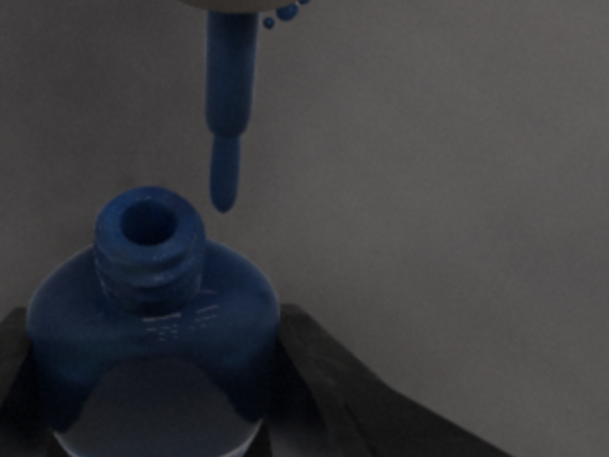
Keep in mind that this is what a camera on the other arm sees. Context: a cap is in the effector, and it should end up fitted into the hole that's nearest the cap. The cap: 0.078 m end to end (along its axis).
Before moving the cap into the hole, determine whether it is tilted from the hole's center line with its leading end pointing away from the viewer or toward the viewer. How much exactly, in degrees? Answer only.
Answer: 1° toward

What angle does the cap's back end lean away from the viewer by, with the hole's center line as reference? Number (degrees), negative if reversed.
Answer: 1

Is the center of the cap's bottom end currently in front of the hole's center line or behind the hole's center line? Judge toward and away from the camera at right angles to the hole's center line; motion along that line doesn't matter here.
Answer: behind

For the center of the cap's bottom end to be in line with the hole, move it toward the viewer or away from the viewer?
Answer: toward

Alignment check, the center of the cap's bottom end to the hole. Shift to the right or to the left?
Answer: left

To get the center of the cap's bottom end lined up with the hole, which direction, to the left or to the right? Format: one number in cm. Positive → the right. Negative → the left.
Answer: -0.82
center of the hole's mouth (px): (148, 222)
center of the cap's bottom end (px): (223, 208)
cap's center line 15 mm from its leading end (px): (228, 112)
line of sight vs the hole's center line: 37°
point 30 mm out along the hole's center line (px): (141, 15)
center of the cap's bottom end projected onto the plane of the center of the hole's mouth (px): (222, 217)
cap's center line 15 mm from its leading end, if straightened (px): (229, 114)
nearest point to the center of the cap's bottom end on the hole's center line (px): (148, 212)
